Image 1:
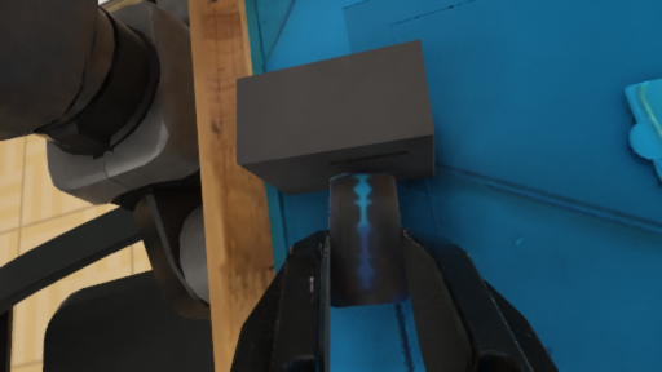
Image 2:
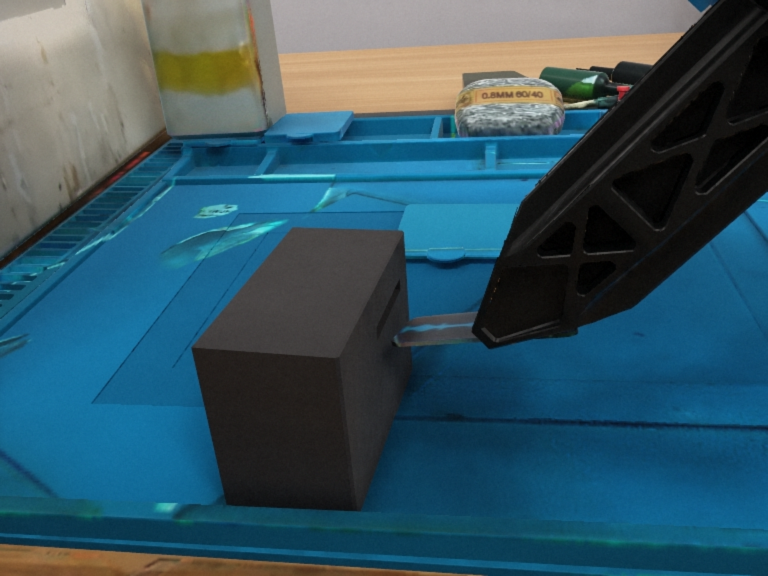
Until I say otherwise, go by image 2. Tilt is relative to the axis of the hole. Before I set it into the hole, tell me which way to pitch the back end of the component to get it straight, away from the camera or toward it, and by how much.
Away from the camera by 6°
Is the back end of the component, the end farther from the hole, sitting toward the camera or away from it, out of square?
Toward the camera
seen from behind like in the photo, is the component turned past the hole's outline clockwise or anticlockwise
clockwise
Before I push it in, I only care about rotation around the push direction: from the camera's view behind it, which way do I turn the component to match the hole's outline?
Counterclockwise
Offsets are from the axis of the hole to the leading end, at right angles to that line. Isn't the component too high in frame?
No
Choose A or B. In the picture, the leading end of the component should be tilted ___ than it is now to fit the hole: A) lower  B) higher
B
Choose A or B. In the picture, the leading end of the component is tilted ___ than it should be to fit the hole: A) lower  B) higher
A
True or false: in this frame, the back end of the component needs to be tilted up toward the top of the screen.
False
